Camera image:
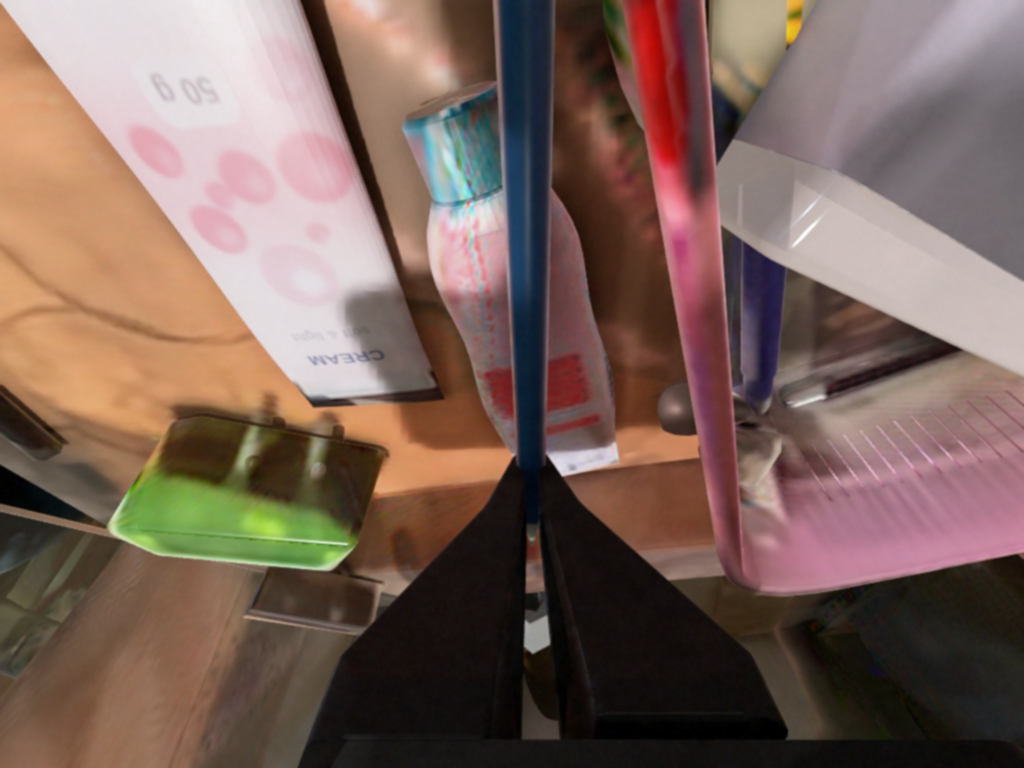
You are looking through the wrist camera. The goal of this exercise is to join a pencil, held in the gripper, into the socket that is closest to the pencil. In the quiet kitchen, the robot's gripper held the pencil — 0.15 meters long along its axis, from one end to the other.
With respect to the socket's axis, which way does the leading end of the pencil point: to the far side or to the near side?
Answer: Near side
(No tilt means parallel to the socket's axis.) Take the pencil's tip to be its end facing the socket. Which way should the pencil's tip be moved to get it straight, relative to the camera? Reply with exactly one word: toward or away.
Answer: away
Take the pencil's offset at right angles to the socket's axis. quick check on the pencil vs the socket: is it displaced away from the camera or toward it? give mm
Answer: toward the camera, 1.7 mm
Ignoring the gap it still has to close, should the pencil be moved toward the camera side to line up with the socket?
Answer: No
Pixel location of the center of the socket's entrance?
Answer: [531, 599]
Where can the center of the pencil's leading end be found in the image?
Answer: [532, 545]
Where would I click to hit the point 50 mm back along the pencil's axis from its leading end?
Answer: [530, 445]
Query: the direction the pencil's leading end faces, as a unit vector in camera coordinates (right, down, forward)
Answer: [0.04, 0.79, 0.61]
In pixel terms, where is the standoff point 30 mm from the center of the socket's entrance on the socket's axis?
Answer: [529, 570]
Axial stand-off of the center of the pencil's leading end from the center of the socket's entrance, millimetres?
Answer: 54.3 mm
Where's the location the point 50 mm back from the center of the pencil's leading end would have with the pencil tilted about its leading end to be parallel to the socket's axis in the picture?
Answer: [526, 454]
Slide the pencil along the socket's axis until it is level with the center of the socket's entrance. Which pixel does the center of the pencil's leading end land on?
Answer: [535, 603]
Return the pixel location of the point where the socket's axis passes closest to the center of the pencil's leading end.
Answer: [527, 541]
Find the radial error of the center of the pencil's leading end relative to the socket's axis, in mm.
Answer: 2.3 mm
